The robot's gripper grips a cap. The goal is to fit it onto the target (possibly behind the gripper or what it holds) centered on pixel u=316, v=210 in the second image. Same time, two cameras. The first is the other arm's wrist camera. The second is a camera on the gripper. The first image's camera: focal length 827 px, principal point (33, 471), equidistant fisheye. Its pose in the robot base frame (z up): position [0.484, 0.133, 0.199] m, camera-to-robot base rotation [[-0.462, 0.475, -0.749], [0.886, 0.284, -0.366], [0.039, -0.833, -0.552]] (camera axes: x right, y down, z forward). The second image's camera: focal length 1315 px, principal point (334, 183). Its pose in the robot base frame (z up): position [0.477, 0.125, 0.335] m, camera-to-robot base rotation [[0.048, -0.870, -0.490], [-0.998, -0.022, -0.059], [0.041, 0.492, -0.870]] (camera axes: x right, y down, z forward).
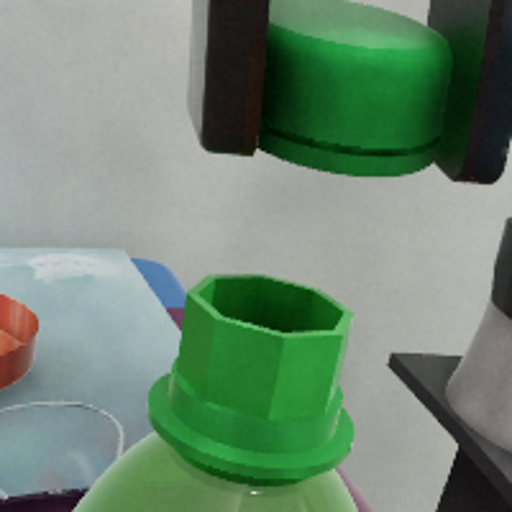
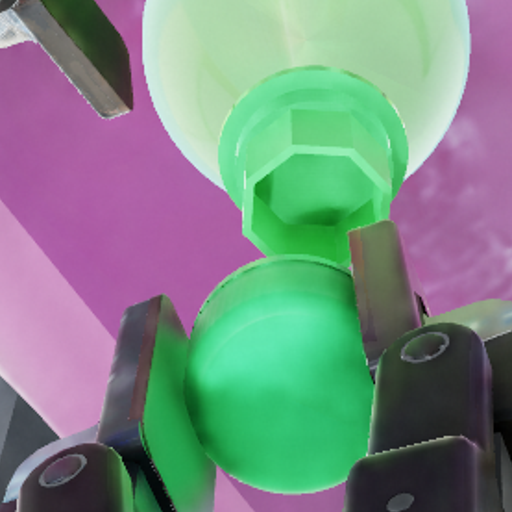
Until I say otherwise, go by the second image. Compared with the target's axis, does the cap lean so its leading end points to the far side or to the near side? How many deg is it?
Far side, 14 degrees

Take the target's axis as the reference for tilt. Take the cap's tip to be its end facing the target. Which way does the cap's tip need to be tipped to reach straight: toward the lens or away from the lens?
Toward the lens, by 14°.

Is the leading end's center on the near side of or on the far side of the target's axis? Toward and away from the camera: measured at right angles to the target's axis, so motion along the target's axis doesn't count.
Far side

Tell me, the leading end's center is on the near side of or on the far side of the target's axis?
Far side

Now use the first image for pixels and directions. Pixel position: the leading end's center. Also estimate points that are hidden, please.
(334, 130)

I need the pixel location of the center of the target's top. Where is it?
(271, 302)

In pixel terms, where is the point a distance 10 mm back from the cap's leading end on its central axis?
(342, 64)

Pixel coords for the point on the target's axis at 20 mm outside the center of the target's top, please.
(293, 165)

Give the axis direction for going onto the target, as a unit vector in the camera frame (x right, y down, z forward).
[-0.04, 0.83, 0.55]

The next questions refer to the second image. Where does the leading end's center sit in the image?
(293, 352)

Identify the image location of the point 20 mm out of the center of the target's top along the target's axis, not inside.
(320, 282)

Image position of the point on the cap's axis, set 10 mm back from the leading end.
(293, 380)

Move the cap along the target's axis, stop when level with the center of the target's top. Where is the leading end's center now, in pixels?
(291, 258)

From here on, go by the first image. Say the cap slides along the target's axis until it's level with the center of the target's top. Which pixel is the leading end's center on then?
(307, 291)

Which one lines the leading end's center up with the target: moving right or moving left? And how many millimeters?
Left, 5 mm
